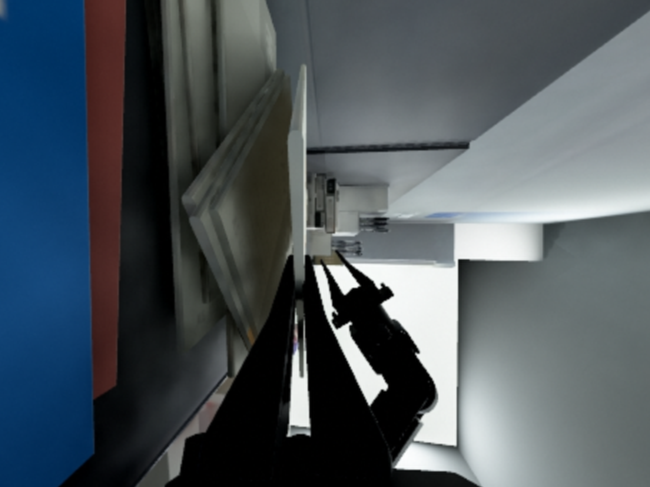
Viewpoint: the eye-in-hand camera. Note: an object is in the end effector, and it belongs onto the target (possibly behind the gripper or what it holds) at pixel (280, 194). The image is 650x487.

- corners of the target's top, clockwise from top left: (290, 73), (299, 189), (268, 361), (217, 210)

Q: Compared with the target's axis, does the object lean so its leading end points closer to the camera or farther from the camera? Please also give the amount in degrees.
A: closer, 5°

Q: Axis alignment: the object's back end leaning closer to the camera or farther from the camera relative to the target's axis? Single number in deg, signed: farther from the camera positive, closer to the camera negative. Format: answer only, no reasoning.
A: 5
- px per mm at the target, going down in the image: 1.4
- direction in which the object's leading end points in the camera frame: [-1.00, 0.01, 0.08]
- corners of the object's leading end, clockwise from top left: (300, 64), (303, 206), (299, 377), (286, 130)

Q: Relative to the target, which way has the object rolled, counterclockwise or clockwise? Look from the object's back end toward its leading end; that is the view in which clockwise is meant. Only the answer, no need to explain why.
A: clockwise
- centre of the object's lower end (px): (300, 192)

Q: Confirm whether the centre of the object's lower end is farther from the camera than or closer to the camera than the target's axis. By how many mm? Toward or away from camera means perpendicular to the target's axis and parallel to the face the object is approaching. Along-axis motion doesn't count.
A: Unclear from this view: probably between 14.0 mm closer and 10.0 mm farther. A closer look or another angle would help.

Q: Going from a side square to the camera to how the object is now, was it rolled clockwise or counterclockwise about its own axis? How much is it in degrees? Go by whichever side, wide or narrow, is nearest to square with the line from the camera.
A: counterclockwise, 27°
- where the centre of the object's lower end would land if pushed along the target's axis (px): (279, 192)
